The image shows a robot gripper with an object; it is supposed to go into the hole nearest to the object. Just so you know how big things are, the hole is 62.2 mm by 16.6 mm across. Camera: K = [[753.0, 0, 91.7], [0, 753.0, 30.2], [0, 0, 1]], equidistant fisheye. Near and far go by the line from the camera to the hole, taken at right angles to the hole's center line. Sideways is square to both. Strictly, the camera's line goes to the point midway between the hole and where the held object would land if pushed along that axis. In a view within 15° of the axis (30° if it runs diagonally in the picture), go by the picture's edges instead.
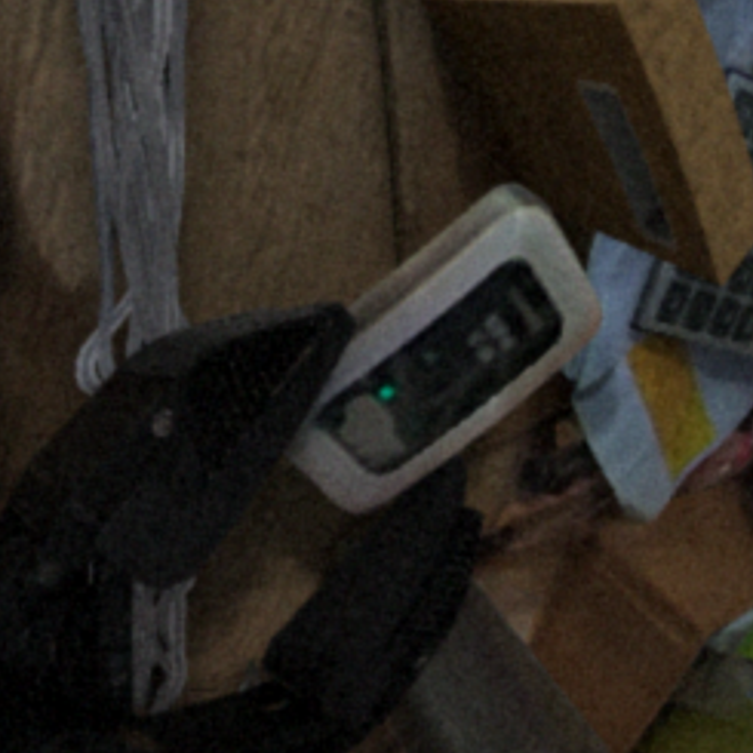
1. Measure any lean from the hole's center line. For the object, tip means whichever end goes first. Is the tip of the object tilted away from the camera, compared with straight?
No
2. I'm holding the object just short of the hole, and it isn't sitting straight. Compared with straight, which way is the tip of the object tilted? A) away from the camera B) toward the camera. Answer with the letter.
B
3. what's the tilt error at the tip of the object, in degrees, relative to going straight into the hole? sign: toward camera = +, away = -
+8°
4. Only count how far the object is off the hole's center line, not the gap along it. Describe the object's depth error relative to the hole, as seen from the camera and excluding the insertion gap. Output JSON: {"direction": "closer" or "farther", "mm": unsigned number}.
{"direction": "closer", "mm": 5}
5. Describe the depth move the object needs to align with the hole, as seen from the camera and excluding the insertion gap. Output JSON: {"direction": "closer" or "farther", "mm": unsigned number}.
{"direction": "farther", "mm": 5}
